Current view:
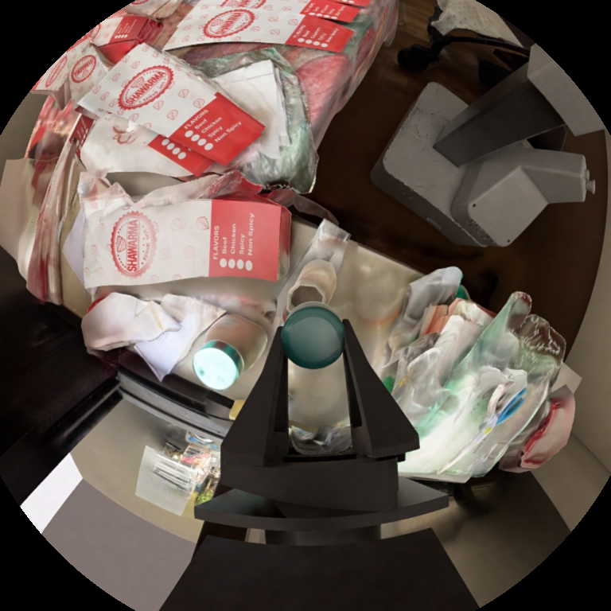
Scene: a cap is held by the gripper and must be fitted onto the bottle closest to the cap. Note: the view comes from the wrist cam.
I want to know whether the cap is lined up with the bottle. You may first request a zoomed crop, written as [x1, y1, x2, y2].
[240, 280, 370, 410]
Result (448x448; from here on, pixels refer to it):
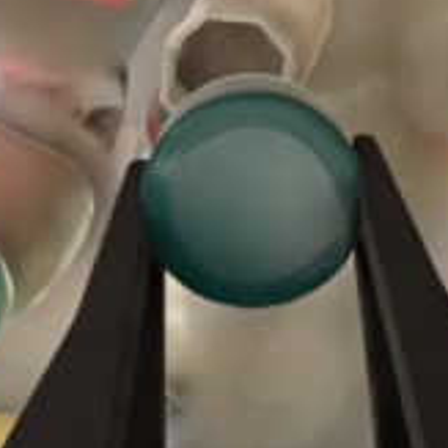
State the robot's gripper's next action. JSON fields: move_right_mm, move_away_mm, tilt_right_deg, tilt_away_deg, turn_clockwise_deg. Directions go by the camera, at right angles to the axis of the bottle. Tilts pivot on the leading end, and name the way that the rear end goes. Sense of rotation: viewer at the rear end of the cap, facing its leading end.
{"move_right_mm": -6.0, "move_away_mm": -9.0, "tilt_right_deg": -1, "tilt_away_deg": 6, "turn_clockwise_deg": 0}
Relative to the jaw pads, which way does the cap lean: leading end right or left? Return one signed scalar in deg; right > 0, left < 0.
-1
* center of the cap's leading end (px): (251, 171)
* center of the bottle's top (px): (227, 80)
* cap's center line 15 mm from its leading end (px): (252, 195)
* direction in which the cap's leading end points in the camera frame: [0.02, -0.16, 0.99]
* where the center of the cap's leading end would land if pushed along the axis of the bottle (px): (252, 122)
